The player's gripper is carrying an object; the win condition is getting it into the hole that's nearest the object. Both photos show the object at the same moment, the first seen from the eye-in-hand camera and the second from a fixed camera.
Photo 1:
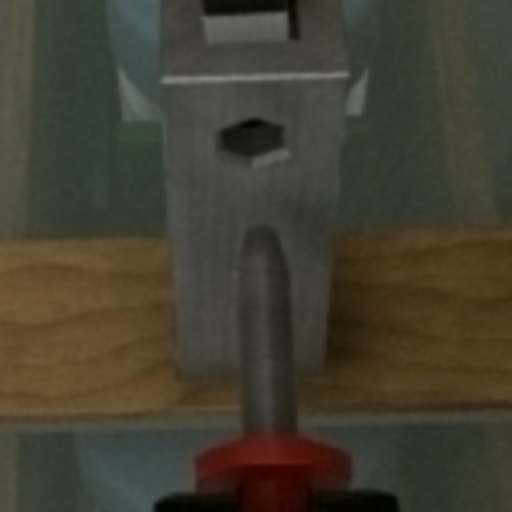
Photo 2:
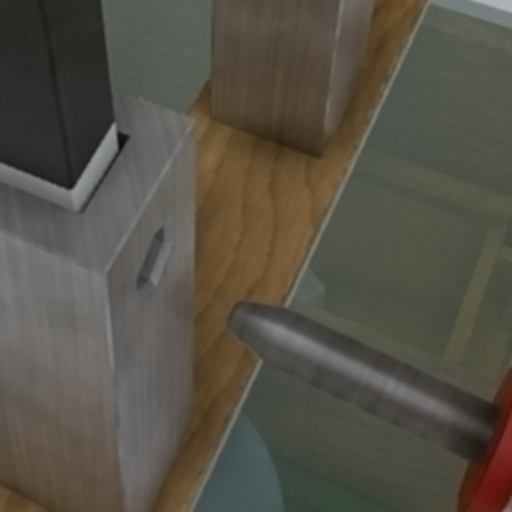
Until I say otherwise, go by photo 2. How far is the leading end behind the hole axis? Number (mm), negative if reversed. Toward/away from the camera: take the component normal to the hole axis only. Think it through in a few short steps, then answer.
Photo 2: leading end at (231, 313), hole at (154, 260)
Photo 1: leading end at (260, 230), hole at (253, 143)
Let g be the gap along the axis, d the offset away from photo 2's camera, and s the offset downward in photo 2
s ≈ 2.0 mm
In photo 2 it looks 9.2 mm out along the axis: 0.97 g + 0.24 d = 9.2
In photo 1 it looks 0.3 mm across the axis (right is positive): 0.44 d - 0.9 s = 0.3
Solving: g = 8.3 mm, d = 4.8 mm
Final answer: 4.8
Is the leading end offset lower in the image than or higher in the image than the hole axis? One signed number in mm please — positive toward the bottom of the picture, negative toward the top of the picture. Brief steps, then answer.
Leading end at (231, 313), hole at (154, 260)
Gap along the axis ≈ 8.4 mm
Pushed straight in, it lands at (157, 282)
Its miss has a component of 19.5 px toward the bottom of the picture
Scale that way ≈ 9.8 px/mm
Offset = 19.5 / 9.8 = 2.0 mm
Final answer: 2.0
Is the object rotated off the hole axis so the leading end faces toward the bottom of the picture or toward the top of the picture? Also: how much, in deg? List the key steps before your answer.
Leading end at (231, 313)
20 mm back along its center line: (418, 402)
If it were straight, that would be at (421, 393)
The difference has a component of 9.4 px toward the bottom of the picture
At about 10.42 px/mm, that's 9.4 / 10.42 = 0.9 mm
Its back end leans asin(0.9 / 20) = 3° that way, so its leading end points toward the top of the picture
Final answer: 3° up
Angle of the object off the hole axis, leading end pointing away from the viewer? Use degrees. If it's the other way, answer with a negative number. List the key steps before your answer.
If it were straight, the object would be seen about 80° from end-on
It's seen about 84° from end-on
Its back end leans 84 - 80 = 4° away from the viewer, so its leading end points toward the viewer
Final answer: -4
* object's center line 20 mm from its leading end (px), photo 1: (268, 400)
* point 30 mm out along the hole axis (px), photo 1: (266, 384)
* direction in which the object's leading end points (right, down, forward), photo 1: [0.00, -0.86, 0.51]
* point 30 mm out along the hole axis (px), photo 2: (444, 380)
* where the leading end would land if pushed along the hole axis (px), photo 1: (257, 168)
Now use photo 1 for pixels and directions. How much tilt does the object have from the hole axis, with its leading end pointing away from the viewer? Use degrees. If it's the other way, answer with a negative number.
-5
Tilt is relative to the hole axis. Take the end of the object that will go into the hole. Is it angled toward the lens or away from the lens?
Toward the lens
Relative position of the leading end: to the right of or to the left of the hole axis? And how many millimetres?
0.3 mm right
